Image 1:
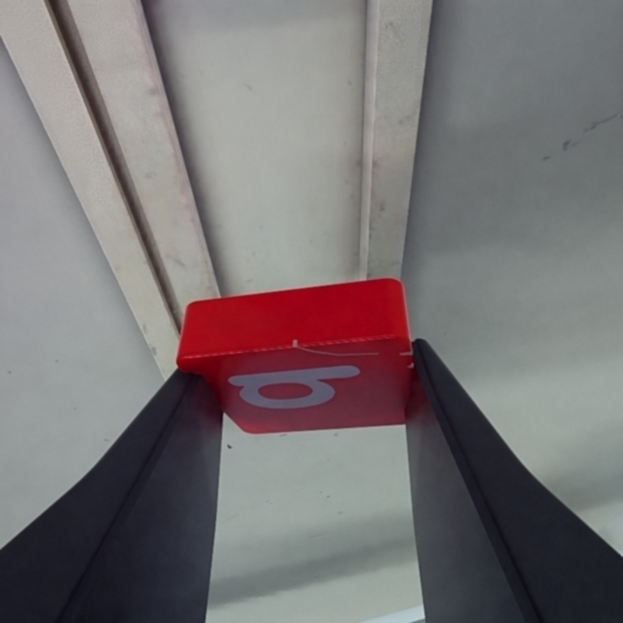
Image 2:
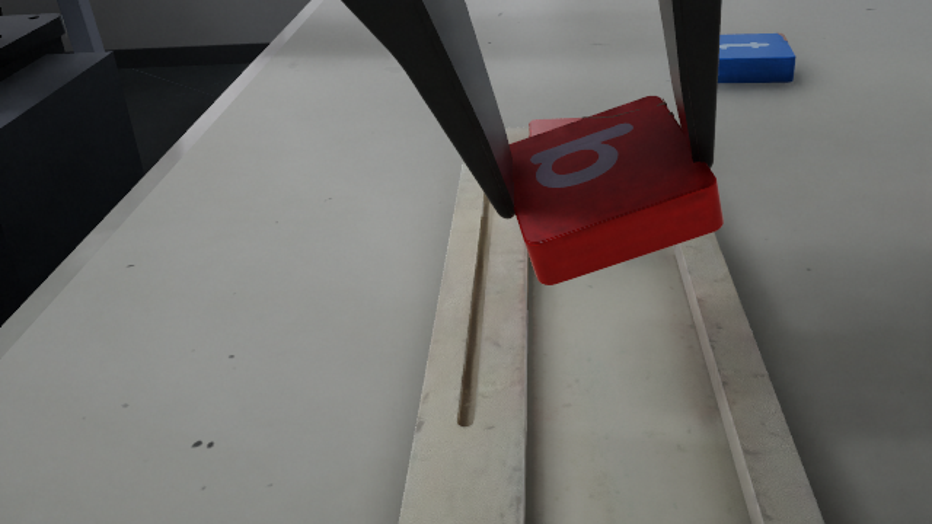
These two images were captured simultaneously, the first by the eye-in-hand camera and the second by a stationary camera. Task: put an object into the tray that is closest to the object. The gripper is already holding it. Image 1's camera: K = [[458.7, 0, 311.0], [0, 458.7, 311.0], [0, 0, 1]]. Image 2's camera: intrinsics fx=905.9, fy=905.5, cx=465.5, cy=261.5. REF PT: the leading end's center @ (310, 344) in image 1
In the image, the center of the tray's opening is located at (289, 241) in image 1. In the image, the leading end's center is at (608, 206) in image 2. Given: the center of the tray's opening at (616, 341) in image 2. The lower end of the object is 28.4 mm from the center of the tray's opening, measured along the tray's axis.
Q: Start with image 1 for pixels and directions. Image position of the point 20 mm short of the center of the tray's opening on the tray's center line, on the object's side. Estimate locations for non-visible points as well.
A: (310, 307)
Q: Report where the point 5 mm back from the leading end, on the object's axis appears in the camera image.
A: (310, 371)
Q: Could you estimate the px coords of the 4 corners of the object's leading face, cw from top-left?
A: (179, 301), (403, 274), (410, 377), (249, 390)
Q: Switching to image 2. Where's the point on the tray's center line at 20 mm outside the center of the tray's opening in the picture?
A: (617, 248)
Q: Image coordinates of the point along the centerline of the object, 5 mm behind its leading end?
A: (602, 183)
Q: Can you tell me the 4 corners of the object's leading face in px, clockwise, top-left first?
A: (507, 187), (666, 133), (728, 228), (541, 290)
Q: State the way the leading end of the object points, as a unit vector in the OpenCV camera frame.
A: [0.30, 0.74, 0.60]
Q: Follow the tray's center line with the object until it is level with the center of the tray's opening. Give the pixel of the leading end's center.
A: (606, 341)
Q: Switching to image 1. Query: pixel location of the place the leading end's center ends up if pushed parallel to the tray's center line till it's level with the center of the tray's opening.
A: (280, 242)
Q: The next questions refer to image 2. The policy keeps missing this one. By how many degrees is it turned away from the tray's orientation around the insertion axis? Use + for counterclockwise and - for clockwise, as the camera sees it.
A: 10°
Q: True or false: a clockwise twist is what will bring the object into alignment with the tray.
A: True
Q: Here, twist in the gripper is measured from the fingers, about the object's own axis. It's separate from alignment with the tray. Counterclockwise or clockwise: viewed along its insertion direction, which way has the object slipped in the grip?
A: It has slipped counterclockwise in the grip.
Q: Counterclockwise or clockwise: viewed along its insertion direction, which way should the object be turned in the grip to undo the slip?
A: It should be turned clockwise in the grip.
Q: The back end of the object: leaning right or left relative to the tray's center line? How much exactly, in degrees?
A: 12° left
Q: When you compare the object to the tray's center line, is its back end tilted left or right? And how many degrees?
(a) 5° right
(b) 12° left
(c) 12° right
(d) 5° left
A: b
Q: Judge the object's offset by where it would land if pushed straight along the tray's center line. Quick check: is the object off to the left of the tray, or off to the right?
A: It's off to the left.
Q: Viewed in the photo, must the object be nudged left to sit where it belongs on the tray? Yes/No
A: No
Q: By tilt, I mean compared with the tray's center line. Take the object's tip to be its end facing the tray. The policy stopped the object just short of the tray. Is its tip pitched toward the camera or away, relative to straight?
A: Its tip is pitched away from the camera.
